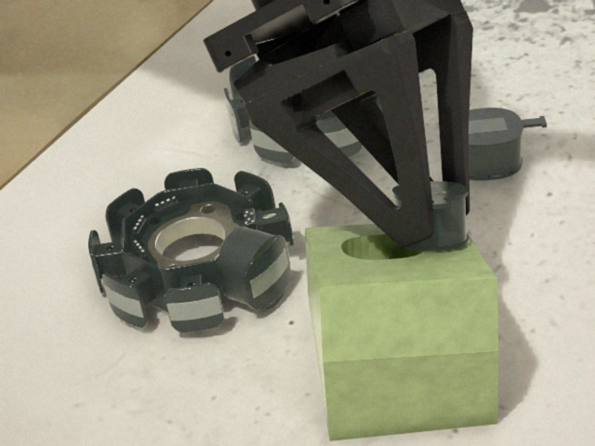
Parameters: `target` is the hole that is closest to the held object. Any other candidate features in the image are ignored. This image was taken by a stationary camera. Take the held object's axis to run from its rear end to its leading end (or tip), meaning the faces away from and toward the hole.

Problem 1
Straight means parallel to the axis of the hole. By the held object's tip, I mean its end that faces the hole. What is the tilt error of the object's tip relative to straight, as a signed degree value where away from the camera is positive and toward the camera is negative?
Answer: -2°

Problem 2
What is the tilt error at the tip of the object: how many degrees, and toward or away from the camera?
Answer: 2° toward the camera

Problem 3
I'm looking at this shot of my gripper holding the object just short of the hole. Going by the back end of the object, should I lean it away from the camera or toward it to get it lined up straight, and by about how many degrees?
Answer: Toward the camera, 2°

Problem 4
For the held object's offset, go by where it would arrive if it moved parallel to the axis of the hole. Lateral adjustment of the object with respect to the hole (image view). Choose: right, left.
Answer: Left

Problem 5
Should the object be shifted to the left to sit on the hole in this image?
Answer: Yes

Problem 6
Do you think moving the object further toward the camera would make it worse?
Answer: No
